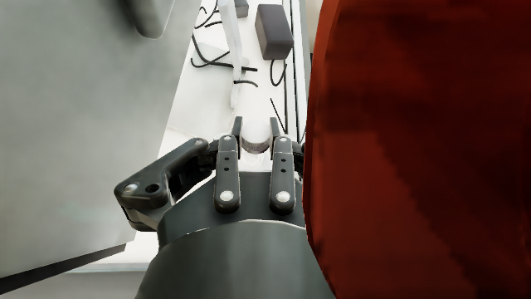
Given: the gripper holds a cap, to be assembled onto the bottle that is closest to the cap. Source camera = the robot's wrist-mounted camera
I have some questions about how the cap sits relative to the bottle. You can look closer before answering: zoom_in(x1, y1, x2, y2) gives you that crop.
zoom_in(200, 100, 300, 200)
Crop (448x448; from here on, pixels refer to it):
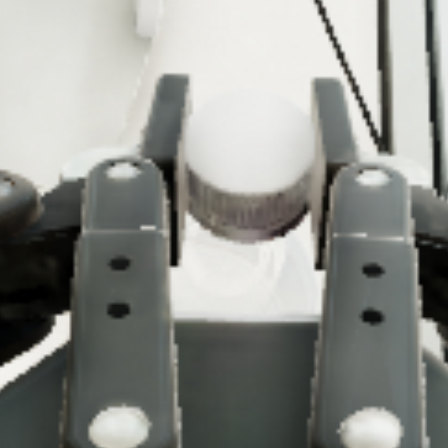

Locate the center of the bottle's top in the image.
(229, 241)

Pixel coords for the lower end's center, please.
(248, 186)

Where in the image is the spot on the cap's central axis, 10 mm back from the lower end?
(249, 158)

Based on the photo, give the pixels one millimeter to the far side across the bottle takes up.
4.0

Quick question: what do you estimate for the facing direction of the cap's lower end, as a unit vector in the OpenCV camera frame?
[-0.06, 0.52, 0.85]

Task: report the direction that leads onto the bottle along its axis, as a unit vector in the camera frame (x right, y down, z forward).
[-0.17, 0.33, 0.93]

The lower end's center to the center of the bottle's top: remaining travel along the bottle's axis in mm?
Can't tell exactly from this far: probably 28 to 51 mm. A closer look would settle it.

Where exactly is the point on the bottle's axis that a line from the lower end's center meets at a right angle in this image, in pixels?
(248, 187)

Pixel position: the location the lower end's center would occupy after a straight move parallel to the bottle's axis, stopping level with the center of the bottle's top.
(229, 240)

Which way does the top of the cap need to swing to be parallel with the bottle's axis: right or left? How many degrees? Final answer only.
9° right

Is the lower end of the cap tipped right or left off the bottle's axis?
Right

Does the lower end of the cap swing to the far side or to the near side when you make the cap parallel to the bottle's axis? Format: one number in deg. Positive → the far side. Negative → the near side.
+10

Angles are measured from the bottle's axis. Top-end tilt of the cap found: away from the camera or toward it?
The top end is tilted 10° away from the camera.
